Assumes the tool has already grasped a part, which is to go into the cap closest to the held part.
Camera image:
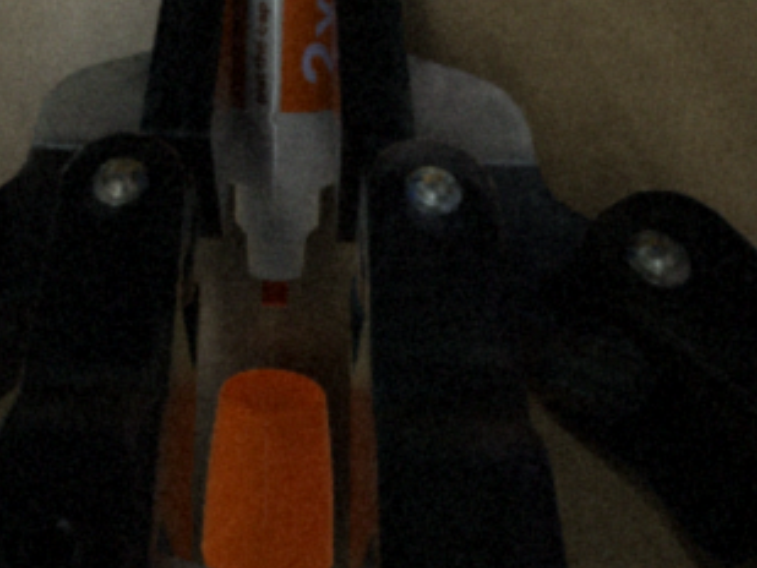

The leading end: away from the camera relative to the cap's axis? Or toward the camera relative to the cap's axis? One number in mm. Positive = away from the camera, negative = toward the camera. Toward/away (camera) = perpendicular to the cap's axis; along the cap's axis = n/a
-2
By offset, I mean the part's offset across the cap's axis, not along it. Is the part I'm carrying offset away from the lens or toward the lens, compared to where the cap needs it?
It's offset toward the lens.
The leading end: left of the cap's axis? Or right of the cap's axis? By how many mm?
0 mm
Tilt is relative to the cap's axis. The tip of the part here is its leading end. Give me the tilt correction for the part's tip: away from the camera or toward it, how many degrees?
Toward the camera, 2.3°
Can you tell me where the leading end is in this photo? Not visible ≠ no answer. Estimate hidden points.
(274, 310)
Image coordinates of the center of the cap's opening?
(272, 391)
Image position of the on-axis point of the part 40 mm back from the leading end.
(282, 24)
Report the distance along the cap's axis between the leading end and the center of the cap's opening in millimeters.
12 mm
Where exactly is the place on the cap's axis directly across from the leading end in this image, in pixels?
(276, 306)
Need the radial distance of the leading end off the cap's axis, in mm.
2 mm
